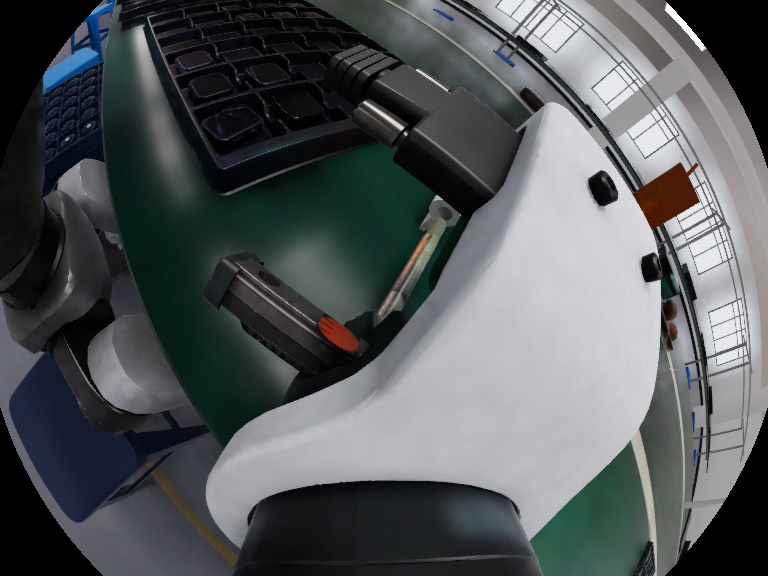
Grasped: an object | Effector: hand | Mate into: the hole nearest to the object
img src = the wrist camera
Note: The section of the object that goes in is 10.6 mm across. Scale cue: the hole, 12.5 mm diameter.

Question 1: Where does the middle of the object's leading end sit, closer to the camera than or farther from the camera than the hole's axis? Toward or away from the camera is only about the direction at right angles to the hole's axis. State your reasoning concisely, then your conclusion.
Leading end at (440, 222), hole at (444, 213)
Gap along the axis ≈ 18.4 mm
Pushed straight in, it lands at (448, 207)
Its miss has a component of 7.3 px closer to the camera
Scale that way ≈ 1.02 px/mm
Offset = 7.3 / 1.02 = 7.2 mm
Final answer: closer
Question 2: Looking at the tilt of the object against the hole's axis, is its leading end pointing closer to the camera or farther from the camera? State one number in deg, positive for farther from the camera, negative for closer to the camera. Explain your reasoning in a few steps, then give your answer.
Leading end at (440, 222)
50 mm back along its center line: (409, 276)
If it were straight, that would be at (411, 273)
The difference has a component of 4.1 px farther from the camera
At about 0.99 px/mm, that's 4.1 / 0.99 = 4.1 mm
Its back end leans asin(4.1 / 50) = 5° that way, so its leading end points closer to the camera
Final answer: -5
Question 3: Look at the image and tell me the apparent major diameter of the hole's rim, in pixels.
17
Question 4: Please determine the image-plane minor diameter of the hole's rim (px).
12
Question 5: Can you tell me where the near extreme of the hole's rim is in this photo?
(447, 207)
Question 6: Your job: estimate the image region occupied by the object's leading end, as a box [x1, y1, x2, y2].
[434, 216, 447, 227]
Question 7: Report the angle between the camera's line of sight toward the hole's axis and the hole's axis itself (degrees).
40
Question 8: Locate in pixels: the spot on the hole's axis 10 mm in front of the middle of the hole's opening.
(440, 221)
